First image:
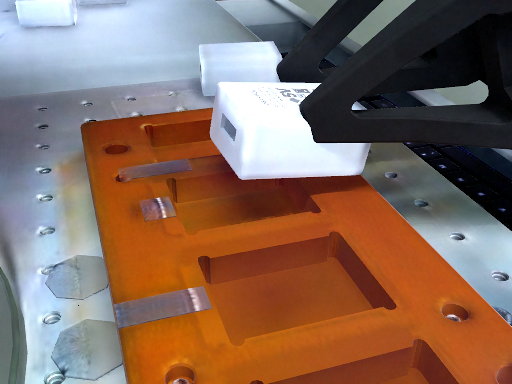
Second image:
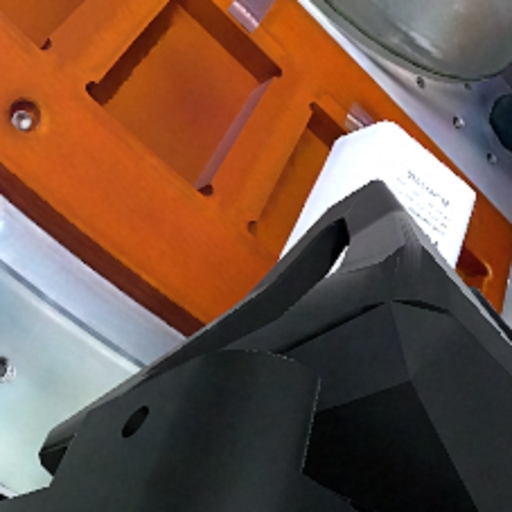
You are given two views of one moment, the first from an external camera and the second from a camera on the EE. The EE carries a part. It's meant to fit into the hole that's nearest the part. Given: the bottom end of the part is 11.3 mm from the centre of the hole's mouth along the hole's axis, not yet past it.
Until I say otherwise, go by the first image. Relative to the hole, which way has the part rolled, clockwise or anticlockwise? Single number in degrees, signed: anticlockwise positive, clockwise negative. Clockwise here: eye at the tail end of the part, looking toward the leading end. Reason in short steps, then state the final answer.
Across its leading end, its midline runs from [223, 158] to [336, 155]
Matched to the hole, that would run from [221, 156] to [339, 158]
So it's rolled about 4° anticlockwise
So: 4

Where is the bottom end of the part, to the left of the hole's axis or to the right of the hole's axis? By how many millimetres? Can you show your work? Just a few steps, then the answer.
Leading end at [282, 157], hole at [240, 195]
Gap along the axis ≈ 11.3 mm
Pushed straight in, it lands at [281, 184]
Its miss has a component of 41.0 px to the right
Scale that way ≈ 2.77 px/mm
Offset = 41.0 / 2.77 = 14.8 mm
So: Right, 14.8 mm

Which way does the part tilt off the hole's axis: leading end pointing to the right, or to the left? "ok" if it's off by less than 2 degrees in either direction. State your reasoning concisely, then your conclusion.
Leading end at [282, 157]
20 mm back along its center line: [294, 105]
If it were straight, that would be at [284, 104]
The difference has a component of 9.9 px to the right
At about 2.94 px/mm, that's 9.9 / 2.94 = 3.4 mm
Its tail end leans asin(3.4 / 20) = 10° that way, so its leading end points to the left
So: Left

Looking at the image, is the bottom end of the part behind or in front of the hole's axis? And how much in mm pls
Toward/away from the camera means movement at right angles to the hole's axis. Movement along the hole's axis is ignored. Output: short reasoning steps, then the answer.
The first image: leading end at [282, 157], hole at [240, 195]
The second image: leading end at [347, 250], hole at [331, 203]
Let g be the gap along the axis, d the offset away from the first image's camera, and s the offset to the right in the first image
s ≈ 14.8 mm
In the first image it looks 13.5 mm out along the axis: 0.86 g + 0.52 d - 0.02 s = 13.5
In the second image it looks 12.2 mm across the axis (down is positive): 0.95 d + 0.31 s = 12.2
Solving: g = 11.2 mm, d = 8.0 mm
So: Behind, 8.0 mm

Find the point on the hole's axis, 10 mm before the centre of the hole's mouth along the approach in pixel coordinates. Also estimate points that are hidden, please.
[240, 170]

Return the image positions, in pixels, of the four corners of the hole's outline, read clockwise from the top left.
[164, 179], [283, 161], [323, 212], [186, 236]

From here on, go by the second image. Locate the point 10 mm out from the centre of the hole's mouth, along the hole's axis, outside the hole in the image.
[356, 194]

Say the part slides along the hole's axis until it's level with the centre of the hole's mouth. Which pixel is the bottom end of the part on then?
[317, 258]
